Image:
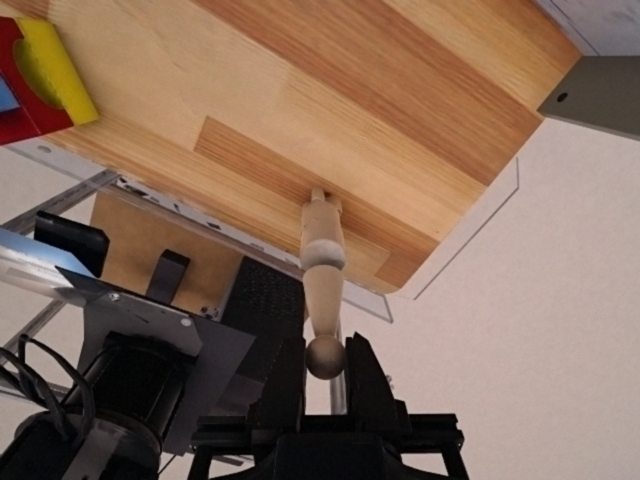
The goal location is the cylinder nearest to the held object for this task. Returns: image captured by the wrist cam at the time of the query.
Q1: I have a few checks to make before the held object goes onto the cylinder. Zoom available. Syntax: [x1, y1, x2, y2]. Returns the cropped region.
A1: [190, 190, 440, 440]
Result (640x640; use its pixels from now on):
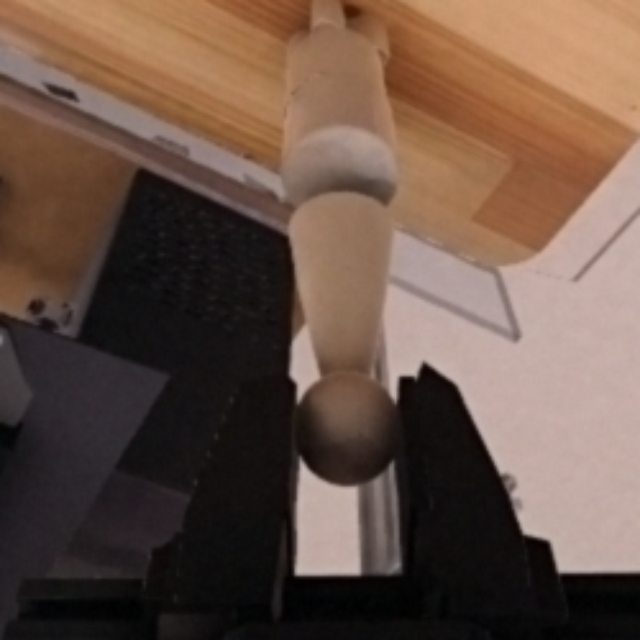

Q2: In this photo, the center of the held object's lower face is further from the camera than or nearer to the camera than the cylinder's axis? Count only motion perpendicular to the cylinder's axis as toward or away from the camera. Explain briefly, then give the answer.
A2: Leading end at [341, 229], cylinder at [340, 179]
Gap along the axis ≈ 9.5 mm
Pushed straight on, it lands at [340, 205]
Its miss has a component of 26.7 px further from the camera
Scale that way ≈ 3.42 px/mm
Offset = 26.7 / 3.42 = 7.8 mm
So: Further

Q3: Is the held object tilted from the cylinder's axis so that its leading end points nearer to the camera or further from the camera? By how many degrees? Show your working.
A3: Leading end at [341, 229]
50 mm back along its center line: [347, 424]
If it were straight, that would be at [346, 395]
The difference has a component of 32.3 px further from the camera
At about 3.78 px/mm, that's 32.3 / 3.78 = 8.5 mm
Its back end leans asin(8.5 / 50) = 10° that way, so its leading end points nearer to the camera
So: 10 deg nearer

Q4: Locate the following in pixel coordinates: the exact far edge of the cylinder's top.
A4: [342, 227]

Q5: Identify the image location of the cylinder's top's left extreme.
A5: [280, 181]

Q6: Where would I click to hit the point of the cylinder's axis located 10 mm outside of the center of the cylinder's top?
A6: [341, 203]

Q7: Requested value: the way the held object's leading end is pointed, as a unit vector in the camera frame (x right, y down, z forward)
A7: [-0.01, -0.64, 0.77]

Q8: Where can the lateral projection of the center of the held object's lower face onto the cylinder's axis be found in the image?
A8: [341, 201]
